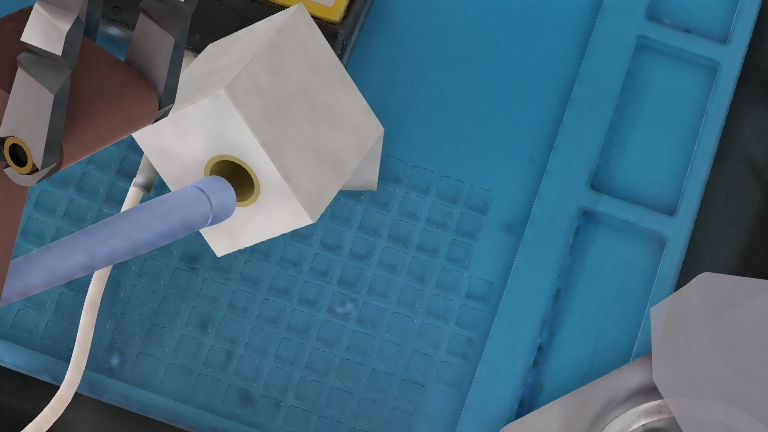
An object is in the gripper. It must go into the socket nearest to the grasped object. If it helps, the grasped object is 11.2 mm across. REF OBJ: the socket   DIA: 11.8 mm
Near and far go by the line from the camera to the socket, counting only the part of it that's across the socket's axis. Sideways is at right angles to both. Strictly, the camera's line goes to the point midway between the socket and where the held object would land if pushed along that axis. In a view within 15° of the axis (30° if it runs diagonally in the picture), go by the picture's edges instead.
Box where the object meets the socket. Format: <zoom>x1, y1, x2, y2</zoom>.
<zoom>90, 140, 300, 350</zoom>
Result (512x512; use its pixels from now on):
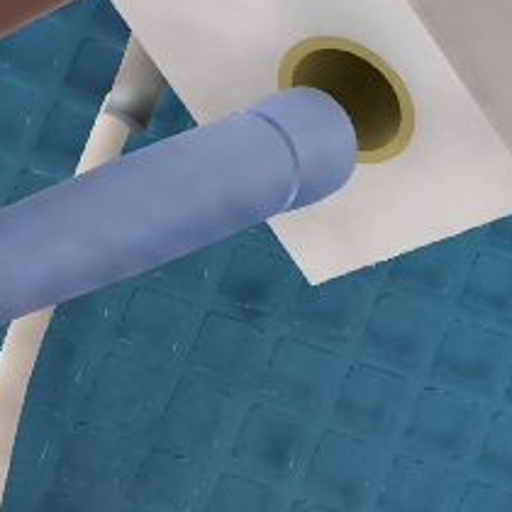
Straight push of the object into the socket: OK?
Not yet. Swing the object's back end 17° right and 11° farther from the camera, pivoting on its leading end. Then push it straight in.
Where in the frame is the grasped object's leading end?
(316, 138)
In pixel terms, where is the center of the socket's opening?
(346, 100)
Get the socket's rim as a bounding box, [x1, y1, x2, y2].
[291, 48, 401, 151]
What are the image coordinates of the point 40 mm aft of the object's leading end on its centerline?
(62, 242)
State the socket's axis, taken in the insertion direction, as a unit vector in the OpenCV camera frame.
[0.38, -0.55, 0.74]
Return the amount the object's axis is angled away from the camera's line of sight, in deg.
37°
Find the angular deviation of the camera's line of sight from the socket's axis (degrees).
44°
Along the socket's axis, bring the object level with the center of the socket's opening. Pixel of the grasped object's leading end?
(347, 102)
